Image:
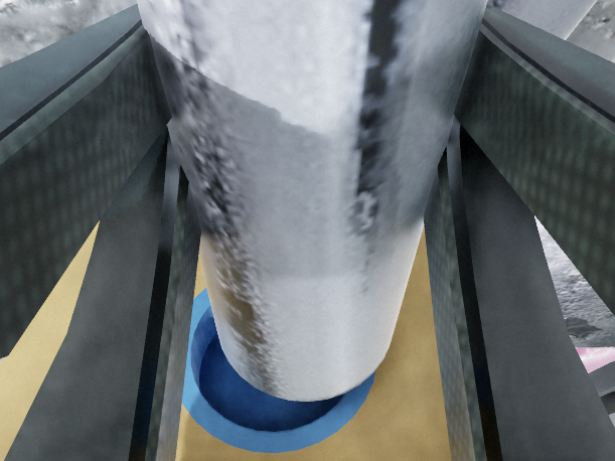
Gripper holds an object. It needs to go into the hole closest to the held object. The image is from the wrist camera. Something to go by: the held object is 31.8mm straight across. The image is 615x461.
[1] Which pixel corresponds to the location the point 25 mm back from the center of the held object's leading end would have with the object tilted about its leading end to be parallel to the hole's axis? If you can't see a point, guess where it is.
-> [306, 235]

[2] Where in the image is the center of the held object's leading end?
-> [305, 316]

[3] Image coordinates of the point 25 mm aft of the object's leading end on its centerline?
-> [306, 236]

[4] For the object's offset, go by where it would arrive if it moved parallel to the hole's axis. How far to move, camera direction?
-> 1.0 mm away from the camera.

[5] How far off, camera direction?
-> 1.0 mm too close to the camera.

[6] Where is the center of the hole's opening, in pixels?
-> [274, 346]

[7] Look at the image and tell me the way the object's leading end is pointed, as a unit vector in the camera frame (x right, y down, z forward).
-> [-0.02, 0.61, 0.79]

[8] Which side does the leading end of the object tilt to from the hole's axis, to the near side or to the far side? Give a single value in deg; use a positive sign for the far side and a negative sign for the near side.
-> 0

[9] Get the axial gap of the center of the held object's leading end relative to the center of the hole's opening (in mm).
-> 14.5

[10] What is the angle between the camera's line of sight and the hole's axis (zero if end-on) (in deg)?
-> 25
